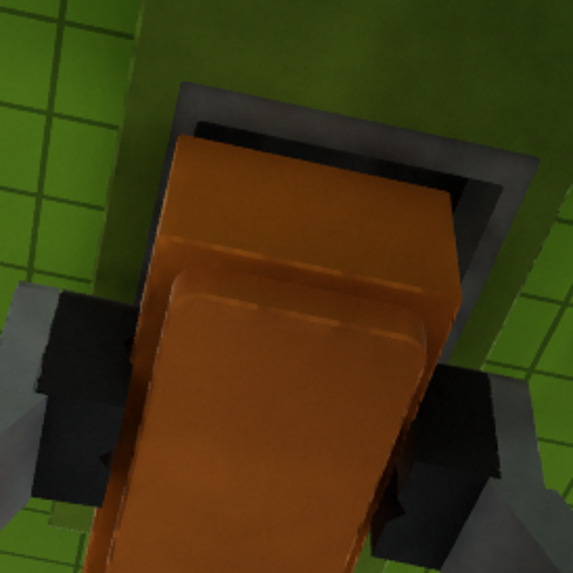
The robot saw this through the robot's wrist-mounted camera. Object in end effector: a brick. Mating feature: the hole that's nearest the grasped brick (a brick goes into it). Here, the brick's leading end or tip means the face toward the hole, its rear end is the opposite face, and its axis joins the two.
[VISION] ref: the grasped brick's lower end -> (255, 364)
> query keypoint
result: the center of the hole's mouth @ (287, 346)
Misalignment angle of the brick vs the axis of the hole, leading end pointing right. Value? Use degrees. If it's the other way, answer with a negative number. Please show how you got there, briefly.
Leading end at (255, 364)
20 mm back along its center line: (245, 485)
If it were straight, that would be at (241, 497)
The difference has a component of 3.4 px right
At about 8.77 px/mm, that's 3.4 / 8.77 = 0.4 mm
Its rear end leans asin(0.4 / 20) = 1° that way, so its leading end points left
Answer: -1
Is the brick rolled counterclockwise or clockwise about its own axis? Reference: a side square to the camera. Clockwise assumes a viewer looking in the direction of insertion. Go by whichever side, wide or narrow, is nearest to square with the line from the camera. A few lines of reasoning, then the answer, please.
Across its leading end, its midline runs from (132, 339) to (377, 389)
Square to the camera, that would run from (131, 353) to (380, 375)
So it's rolled about 9° clockwise
Answer: clockwise
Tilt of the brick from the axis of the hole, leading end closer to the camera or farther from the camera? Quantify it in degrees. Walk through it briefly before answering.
If it were straight, the brick would be seen about 49° from end-on
It's seen about 43° from end-on
Its rear end leans 49 - 43 = 6° closer to the camera, so its leading end points farther from the camera
Answer: farther, 6 deg
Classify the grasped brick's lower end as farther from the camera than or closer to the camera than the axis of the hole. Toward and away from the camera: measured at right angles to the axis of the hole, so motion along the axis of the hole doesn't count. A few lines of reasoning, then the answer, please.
Leading end at (255, 364), hole at (287, 346)
Gap along the axis ≈ 5.6 mm
Pushed straight in, it lands at (259, 331)
Its miss has a component of 12.0 px closer to the camera
Scale that way ≈ 5.19 px/mm
Offset = 12.0 / 5.19 = 2.3 mm
Answer: closer
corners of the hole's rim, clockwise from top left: (197, 119), (504, 185), (356, 519), (117, 472)
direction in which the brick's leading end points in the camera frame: [0.06, -0.54, 0.84]
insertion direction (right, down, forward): [0.08, -0.63, 0.77]
